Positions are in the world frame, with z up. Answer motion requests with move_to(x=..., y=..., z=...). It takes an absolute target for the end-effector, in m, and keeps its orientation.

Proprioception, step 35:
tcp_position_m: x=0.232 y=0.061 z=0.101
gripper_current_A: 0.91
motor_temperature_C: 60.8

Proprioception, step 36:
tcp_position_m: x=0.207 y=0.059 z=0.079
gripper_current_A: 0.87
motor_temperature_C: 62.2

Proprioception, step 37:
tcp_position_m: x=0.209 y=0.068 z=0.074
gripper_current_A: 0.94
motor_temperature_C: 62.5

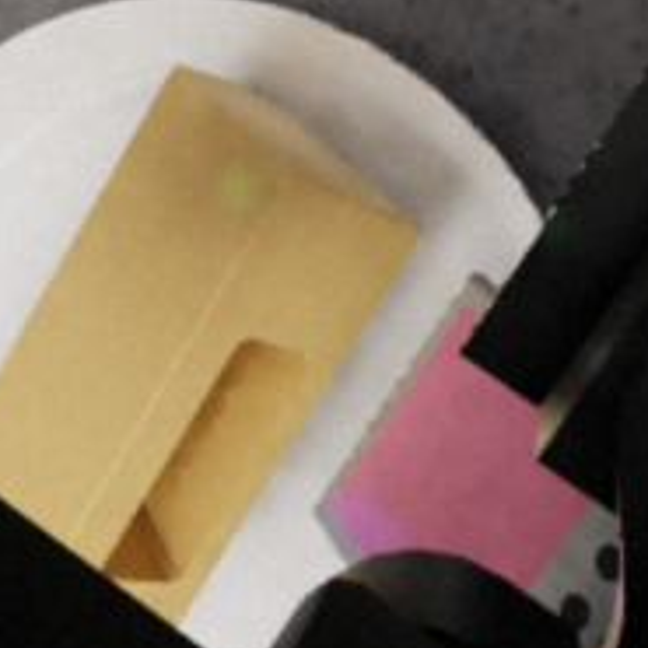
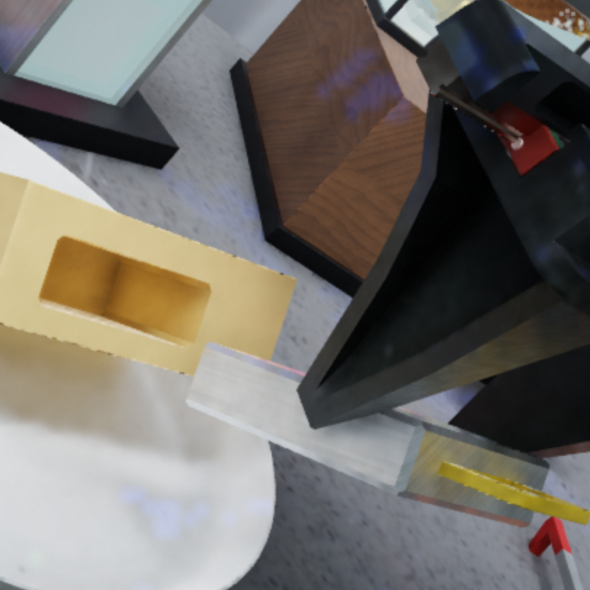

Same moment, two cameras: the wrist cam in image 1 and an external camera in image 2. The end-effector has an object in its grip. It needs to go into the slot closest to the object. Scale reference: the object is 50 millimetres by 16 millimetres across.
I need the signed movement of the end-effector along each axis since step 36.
x=0.002 y=0.009 z=-0.005
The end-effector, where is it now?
x=0.209 y=0.068 z=0.074
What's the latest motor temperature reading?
62.5 C
